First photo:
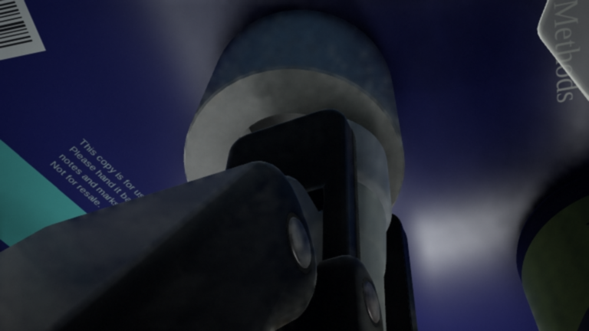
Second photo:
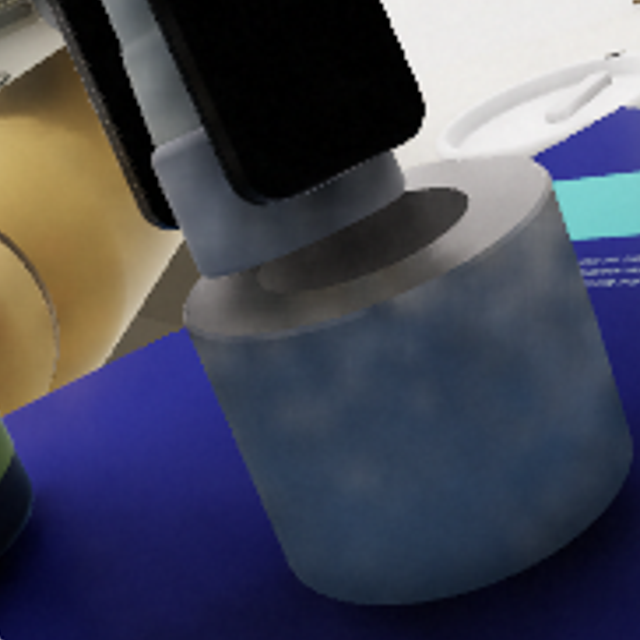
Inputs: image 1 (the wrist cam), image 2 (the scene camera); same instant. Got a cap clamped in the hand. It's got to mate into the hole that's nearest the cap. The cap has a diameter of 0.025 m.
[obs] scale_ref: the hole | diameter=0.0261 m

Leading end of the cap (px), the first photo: (322, 165)
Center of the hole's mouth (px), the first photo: (293, 170)
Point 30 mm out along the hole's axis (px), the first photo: (281, 263)
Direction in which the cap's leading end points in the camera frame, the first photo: [0.04, -0.65, 0.76]
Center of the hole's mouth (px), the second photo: (362, 237)
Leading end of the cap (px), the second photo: (305, 232)
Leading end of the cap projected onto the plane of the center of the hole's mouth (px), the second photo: (319, 267)
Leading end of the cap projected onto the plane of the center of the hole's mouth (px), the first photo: (322, 154)
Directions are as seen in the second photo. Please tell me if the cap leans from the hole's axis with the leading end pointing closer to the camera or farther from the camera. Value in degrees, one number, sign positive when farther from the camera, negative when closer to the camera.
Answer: -10
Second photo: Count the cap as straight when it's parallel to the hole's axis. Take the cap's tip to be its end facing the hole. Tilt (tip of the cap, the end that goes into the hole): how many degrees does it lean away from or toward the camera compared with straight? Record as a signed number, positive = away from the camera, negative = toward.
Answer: -10°
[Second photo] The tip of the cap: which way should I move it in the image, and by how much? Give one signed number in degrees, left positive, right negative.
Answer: 2°
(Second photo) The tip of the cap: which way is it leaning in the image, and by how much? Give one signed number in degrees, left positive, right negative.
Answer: -2°
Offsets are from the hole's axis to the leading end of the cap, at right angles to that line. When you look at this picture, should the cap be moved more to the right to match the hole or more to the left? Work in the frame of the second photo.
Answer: right
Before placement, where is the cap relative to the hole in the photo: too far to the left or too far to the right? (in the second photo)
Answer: It's too far to the left.
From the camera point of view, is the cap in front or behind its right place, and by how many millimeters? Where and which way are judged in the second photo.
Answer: In front, 4 mm
